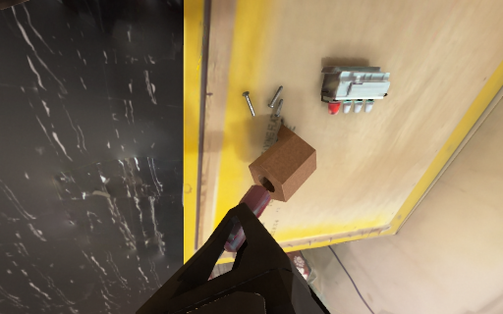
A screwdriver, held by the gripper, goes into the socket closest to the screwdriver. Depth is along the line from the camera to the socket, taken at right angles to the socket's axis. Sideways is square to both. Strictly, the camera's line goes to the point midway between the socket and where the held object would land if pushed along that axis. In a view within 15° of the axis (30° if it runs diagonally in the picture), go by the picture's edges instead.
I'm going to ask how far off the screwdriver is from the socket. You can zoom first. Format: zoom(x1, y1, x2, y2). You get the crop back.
zoom(190, 160, 300, 270)
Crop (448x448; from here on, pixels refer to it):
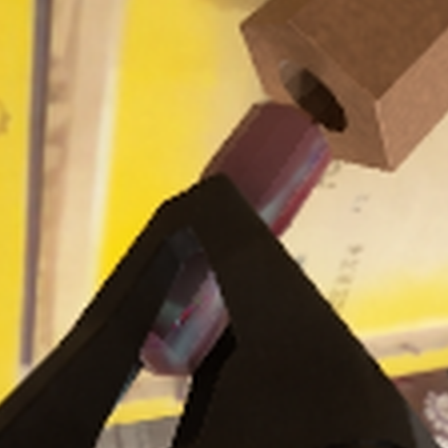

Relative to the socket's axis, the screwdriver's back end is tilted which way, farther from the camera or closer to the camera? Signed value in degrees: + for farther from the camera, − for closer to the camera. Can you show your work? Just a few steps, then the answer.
If it were straight, the screwdriver would be seen about 70° from end-on
It's seen about 61° from end-on
Its back end leans 70 - 61 = 9° closer to the camera, so its leading end points farther from the camera
Final answer: -9

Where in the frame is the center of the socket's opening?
(311, 96)

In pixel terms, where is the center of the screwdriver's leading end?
(299, 122)

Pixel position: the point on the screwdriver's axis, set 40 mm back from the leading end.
(189, 278)

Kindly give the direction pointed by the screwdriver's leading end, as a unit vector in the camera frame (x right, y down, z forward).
[0.54, -0.61, 0.57]

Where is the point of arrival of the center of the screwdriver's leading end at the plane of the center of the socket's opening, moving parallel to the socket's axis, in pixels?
(327, 95)

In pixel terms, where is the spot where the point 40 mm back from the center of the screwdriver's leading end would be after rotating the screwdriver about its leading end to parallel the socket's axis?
(160, 258)
